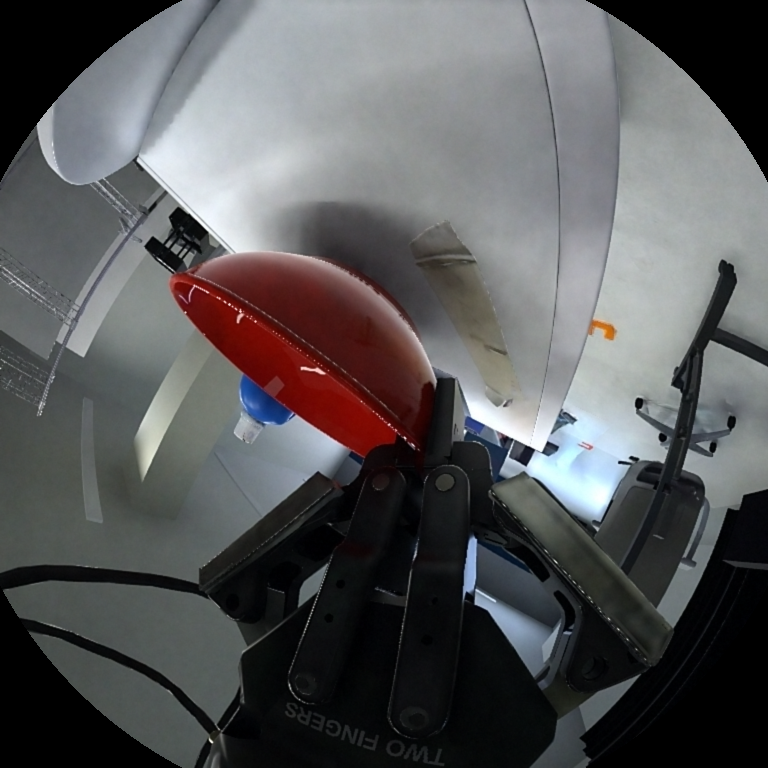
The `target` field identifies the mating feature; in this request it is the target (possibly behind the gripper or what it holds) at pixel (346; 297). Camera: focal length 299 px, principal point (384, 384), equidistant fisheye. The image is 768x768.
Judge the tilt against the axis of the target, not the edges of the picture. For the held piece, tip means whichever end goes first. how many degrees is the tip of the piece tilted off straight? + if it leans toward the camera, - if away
-9°
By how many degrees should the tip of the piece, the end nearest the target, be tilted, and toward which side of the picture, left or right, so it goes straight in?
3° to the left
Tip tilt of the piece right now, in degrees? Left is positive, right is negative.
-3°
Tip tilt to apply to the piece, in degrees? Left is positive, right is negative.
+3°
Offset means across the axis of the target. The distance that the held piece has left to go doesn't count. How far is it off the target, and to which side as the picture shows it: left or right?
9.8 mm to the right
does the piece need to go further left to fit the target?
yes
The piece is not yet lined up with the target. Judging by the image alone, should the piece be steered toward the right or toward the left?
Toward the left
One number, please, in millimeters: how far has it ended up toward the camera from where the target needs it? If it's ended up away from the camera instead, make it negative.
+13.3 mm
